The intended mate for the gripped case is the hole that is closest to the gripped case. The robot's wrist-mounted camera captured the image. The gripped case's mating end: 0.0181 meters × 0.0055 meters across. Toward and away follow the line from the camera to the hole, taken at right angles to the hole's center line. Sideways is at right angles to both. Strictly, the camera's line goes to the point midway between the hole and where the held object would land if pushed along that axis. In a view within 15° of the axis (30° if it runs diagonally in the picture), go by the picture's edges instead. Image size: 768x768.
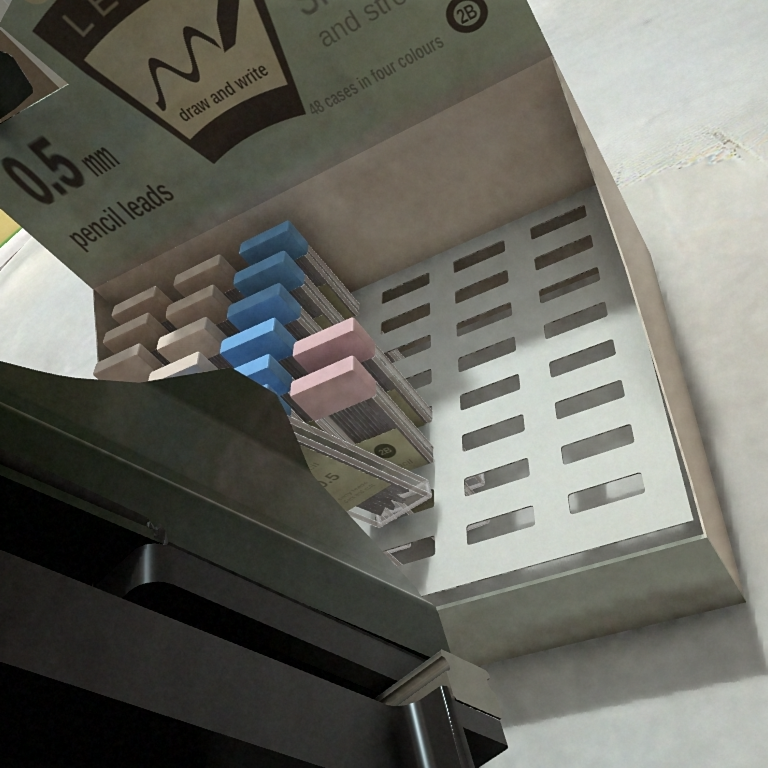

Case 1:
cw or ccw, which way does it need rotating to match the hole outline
cw
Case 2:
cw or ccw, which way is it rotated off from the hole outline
ccw
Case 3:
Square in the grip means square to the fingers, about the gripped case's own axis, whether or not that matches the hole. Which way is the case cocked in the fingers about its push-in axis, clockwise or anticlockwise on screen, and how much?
clockwise, 9°
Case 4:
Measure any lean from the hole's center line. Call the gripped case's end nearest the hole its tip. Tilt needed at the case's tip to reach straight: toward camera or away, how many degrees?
Toward, 5°
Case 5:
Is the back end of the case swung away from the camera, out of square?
No
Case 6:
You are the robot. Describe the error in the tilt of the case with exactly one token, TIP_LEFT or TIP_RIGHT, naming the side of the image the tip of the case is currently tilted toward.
TIP_RIGHT
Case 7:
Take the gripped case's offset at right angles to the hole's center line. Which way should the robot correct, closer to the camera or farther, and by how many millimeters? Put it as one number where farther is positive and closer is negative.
+2 mm
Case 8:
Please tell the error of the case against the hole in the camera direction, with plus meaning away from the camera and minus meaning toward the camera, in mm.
-2 mm
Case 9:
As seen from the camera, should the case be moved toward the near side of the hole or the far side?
far
